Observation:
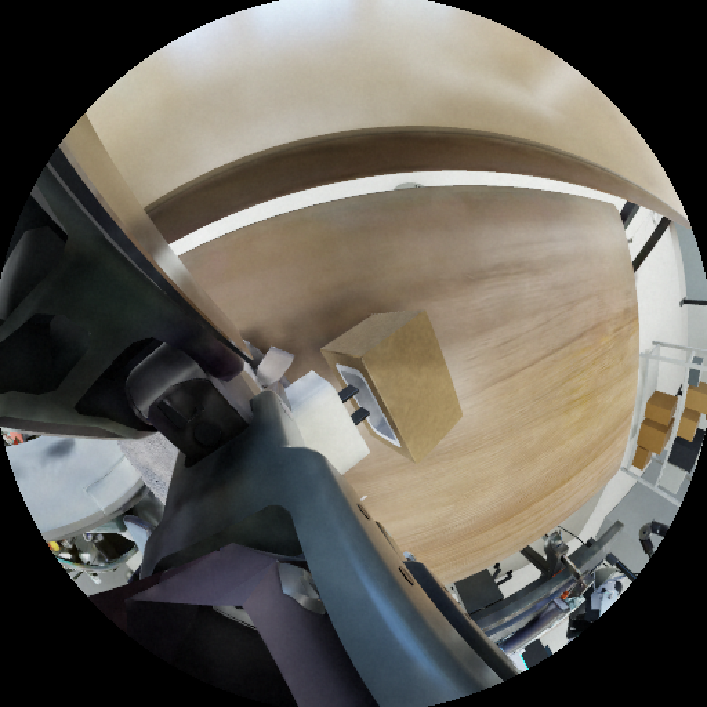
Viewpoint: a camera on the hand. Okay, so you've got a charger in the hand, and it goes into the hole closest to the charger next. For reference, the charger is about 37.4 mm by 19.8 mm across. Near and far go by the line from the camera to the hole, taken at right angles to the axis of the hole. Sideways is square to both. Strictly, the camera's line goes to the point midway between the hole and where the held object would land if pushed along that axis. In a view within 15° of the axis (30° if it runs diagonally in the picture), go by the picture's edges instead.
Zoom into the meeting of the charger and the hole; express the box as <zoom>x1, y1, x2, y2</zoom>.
<zoom>260, 270, 480, 490</zoom>
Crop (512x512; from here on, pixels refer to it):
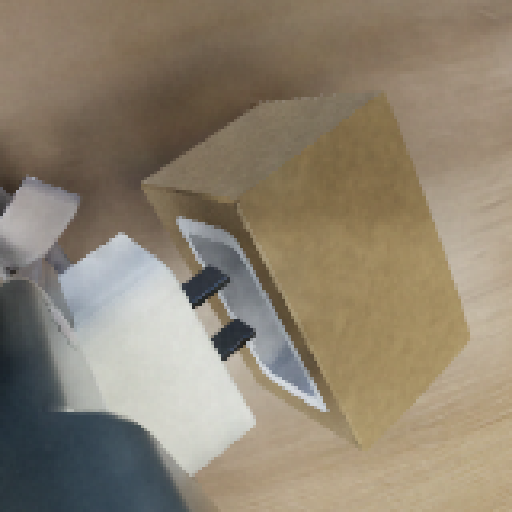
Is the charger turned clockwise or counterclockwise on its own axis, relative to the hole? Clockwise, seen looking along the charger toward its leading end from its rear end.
Clockwise
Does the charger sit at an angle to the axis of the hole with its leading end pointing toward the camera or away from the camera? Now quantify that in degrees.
1° toward
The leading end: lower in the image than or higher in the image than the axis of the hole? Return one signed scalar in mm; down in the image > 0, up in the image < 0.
-4.6
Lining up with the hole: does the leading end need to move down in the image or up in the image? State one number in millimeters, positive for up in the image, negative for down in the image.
-4.6
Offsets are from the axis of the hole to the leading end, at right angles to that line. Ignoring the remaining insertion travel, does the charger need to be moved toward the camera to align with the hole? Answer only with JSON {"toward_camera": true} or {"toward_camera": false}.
{"toward_camera": false}
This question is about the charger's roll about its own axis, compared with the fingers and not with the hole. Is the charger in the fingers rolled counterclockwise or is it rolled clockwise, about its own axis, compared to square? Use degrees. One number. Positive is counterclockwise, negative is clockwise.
-15
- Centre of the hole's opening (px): [252, 317]
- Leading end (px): [234, 300]
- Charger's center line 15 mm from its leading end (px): [164, 354]
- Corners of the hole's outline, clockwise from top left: [184, 230], [236, 247], [320, 402], [264, 368]
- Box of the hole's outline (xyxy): [184, 230, 320, 402]
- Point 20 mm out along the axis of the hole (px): [173, 381]
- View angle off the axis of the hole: 74°
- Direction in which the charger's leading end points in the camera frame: [0.77, -0.54, 0.34]
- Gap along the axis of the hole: 5.0 mm
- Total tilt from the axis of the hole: 1°
